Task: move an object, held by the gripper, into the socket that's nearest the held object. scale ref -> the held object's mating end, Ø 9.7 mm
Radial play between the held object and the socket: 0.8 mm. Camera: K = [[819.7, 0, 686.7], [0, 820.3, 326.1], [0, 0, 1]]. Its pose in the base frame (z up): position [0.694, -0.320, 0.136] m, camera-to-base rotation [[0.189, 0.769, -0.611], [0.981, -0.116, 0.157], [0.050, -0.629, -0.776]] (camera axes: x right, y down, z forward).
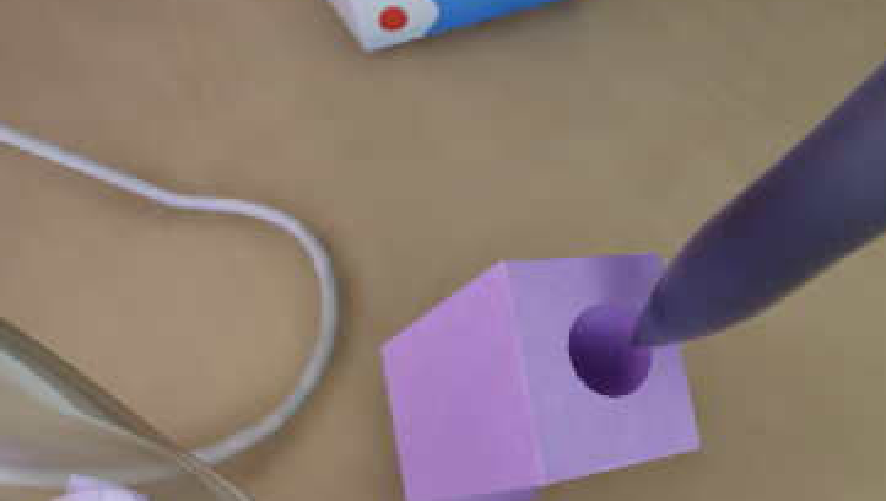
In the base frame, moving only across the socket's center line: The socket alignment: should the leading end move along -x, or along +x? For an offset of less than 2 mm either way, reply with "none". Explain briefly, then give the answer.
Move down in the image ≈ -0.2 mm, along [0.78, 0.24, -0.57]
Move farther from the camera ≈ 0.4 mm, along [-0.45, 0.85, -0.25]
x: -0.2 × 0.78 + 0.4 × -0.45 = -0.3 mm
Answer: none
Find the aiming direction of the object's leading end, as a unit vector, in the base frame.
[-0.36, -0.34, -0.87]
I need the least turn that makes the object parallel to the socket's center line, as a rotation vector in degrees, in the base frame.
[-7, 6, 1]
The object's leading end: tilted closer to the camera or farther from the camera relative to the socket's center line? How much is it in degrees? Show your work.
Leading end at (636, 341)
30 mm back along its center line: (780, 233)
If it were straight, that would be at (822, 270)
The difference has a component of 21.7 px closer to the camera
At about 8.38 px/mm, that's 21.7 / 8.38 = 2.6 mm
Its rear end leans asin(2.6 / 30) = 5° that way, so its leading end points farther from the camera
Answer: Farther, 5°
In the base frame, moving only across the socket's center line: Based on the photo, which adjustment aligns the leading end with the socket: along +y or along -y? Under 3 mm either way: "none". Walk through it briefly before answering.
Move down in the image ≈ -0.2 mm, along [0.78, 0.24, -0.57]
Move farther from the camera ≈ 0.4 mm, along [-0.45, 0.85, -0.25]
y: -0.2 × 0.24 + 0.4 × 0.85 = 0.3 mm
Answer: none
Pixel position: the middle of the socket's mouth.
(611, 349)
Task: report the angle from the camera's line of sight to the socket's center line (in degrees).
32°
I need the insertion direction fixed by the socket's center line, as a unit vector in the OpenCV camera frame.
[-0.57, 0.21, 0.79]
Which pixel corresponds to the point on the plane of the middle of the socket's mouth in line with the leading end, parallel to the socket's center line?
(609, 352)
